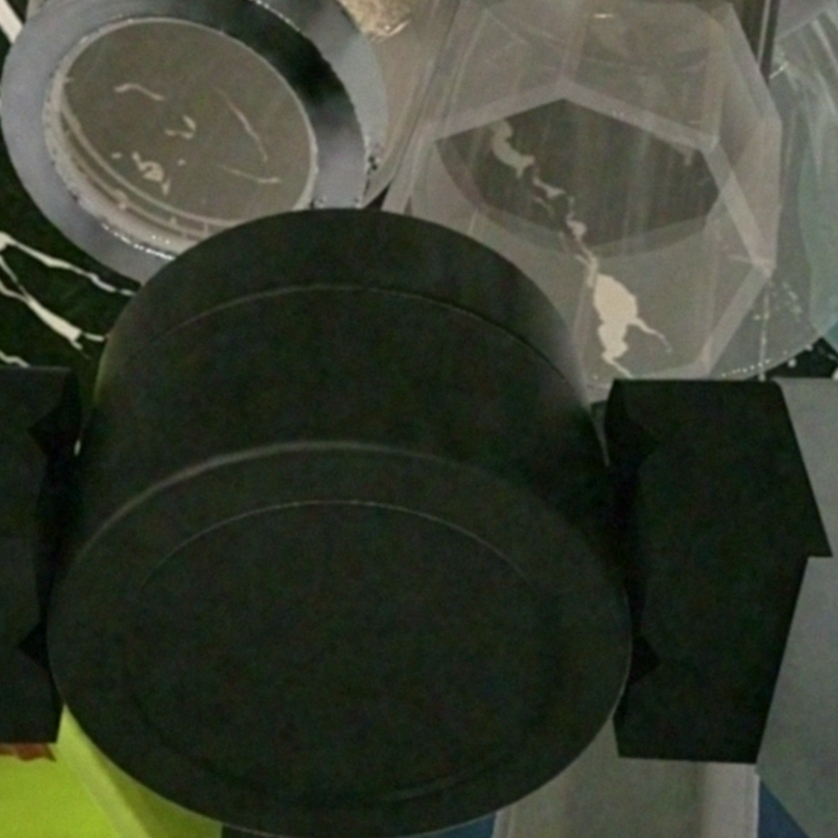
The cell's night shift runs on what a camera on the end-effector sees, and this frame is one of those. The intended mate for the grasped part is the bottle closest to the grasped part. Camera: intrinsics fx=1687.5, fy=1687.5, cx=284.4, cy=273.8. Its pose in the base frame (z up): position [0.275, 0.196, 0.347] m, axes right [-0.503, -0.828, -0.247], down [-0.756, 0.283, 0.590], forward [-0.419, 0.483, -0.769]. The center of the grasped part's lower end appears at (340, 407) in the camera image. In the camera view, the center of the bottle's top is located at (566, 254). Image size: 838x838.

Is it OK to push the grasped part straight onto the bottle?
No. Swing the grasped part's rear end 11.8° left and 4.2° away from the camera, pivoting on its leading end. Move the grasped part 0.012 m right and 0.005 m towards the camera. Then slide it straight on.
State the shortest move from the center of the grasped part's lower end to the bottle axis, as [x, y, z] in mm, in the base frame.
[-3.9, -12.9, 0.0]
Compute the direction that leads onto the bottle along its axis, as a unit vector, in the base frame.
[0.00, 0.00, -1.00]
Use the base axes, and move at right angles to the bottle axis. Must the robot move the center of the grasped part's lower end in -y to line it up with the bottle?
Yes
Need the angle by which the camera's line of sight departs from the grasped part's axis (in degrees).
39.6°
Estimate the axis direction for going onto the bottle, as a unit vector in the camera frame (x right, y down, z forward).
[0.25, -0.59, 0.77]
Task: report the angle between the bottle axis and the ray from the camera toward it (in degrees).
36.3°
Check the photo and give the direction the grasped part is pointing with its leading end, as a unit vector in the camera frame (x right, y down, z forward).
[0.04, -0.57, 0.82]
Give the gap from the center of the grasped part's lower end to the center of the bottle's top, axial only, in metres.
0.017 m
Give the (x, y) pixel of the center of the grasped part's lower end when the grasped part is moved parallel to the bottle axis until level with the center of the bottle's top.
(389, 264)
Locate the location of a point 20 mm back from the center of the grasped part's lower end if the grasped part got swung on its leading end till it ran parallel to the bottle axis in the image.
(265, 627)
